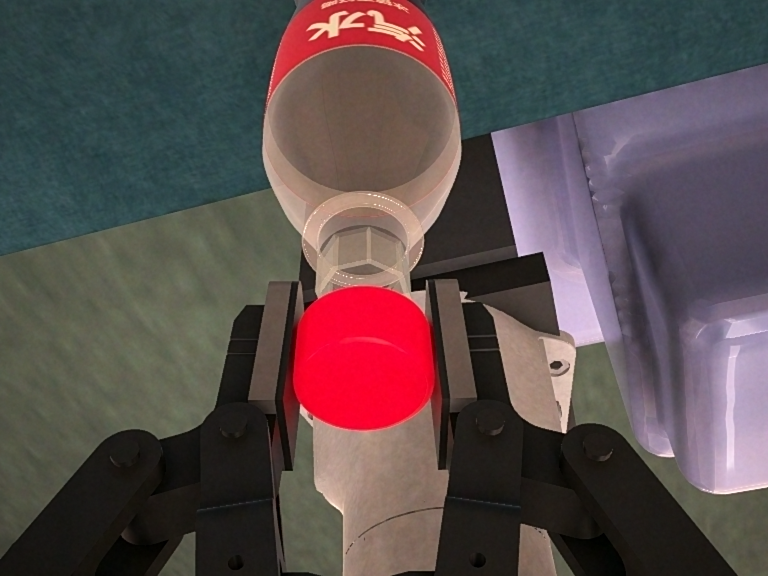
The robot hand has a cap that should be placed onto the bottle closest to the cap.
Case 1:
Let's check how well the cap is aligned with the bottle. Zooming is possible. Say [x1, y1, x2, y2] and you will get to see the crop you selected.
[190, 140, 510, 460]
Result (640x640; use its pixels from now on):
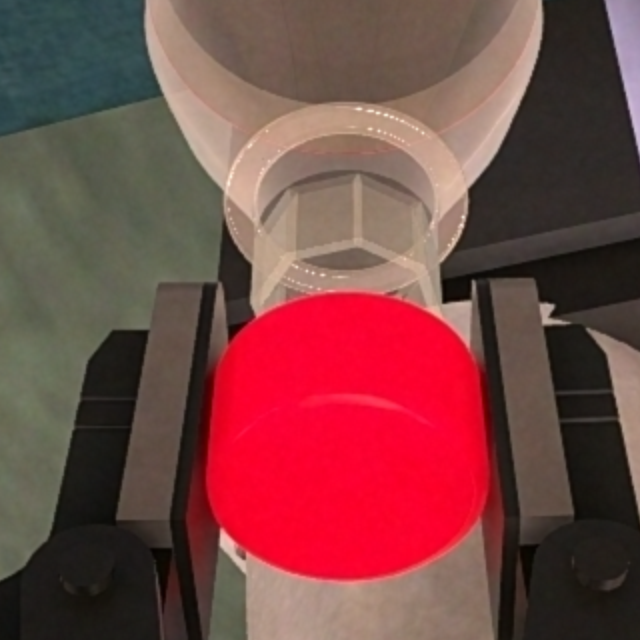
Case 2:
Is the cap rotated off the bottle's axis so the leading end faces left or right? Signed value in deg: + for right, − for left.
0
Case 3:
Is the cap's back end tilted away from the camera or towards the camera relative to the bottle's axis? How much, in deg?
0°
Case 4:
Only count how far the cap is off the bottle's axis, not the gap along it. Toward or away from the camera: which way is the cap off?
Toward the camera
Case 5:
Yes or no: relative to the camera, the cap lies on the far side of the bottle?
No
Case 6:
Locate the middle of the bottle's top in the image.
(347, 311)
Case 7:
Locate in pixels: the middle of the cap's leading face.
(347, 384)
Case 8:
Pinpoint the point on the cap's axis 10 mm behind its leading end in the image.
(347, 450)
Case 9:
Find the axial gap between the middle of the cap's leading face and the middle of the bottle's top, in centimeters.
2.24
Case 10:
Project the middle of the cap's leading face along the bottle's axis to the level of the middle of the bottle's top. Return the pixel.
(347, 254)
